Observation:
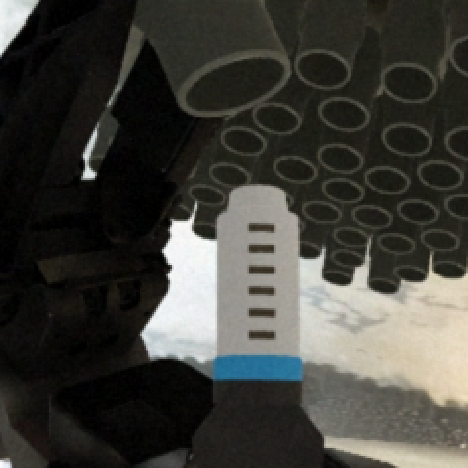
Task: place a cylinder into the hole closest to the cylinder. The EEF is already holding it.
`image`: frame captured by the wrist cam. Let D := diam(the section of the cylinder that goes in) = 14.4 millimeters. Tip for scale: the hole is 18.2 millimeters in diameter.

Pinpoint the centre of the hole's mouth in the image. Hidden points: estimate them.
(236, 87)
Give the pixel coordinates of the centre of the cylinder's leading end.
(257, 193)
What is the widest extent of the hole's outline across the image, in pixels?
105
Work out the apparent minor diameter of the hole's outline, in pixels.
48
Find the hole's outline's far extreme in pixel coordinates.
(244, 108)
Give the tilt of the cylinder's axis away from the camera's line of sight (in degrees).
71
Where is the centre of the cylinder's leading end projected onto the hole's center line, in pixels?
(272, 173)
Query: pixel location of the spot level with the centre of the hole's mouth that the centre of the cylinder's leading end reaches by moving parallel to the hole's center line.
(224, 112)
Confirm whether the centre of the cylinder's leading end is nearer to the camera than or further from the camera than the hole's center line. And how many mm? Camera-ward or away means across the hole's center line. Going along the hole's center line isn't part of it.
7.7 mm further
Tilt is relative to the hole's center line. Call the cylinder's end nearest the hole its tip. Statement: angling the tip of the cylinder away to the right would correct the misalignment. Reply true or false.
false
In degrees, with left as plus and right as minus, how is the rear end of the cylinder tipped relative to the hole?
+19°
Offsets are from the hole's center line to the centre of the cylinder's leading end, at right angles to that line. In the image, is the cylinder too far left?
Yes
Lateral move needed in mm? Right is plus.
3.7 mm
